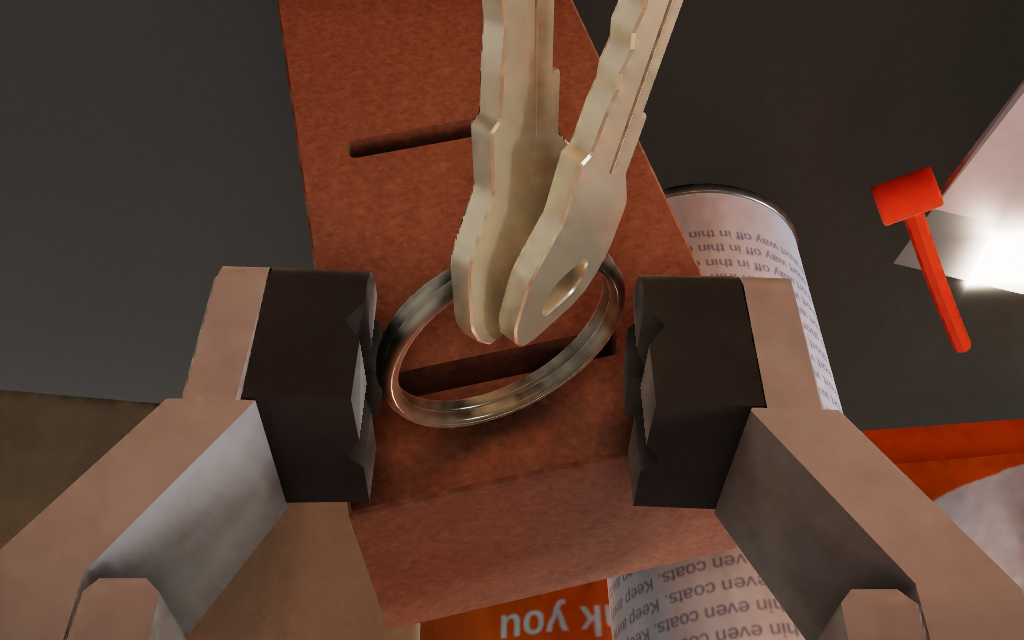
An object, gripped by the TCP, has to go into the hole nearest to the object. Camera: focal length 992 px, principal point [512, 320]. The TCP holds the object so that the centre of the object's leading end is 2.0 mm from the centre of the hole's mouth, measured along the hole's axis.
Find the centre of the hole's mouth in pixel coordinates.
[507, 363]
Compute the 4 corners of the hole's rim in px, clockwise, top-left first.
[390, 373], [613, 327], [623, 353], [395, 400]
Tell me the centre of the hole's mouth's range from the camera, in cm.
11.7 cm
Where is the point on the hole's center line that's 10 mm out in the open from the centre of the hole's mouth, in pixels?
[503, 309]
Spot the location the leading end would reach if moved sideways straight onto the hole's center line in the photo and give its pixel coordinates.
[506, 353]
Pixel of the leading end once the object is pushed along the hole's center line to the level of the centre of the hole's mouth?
[497, 418]
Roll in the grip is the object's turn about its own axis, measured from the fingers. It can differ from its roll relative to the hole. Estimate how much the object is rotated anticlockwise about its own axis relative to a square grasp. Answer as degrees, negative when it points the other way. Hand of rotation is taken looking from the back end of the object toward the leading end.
+25
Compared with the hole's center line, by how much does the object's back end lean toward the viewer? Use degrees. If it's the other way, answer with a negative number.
+1
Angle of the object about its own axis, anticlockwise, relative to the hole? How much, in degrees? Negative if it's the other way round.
+12
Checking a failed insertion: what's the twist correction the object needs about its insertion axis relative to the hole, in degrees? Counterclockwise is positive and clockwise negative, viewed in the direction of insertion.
-12°
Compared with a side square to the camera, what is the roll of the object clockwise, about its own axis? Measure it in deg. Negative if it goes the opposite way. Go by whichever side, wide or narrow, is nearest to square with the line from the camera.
-29
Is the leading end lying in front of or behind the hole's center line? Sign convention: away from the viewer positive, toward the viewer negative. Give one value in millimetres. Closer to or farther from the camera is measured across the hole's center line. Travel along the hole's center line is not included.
-7.6
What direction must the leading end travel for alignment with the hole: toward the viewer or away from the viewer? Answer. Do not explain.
away
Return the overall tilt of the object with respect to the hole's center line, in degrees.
6°
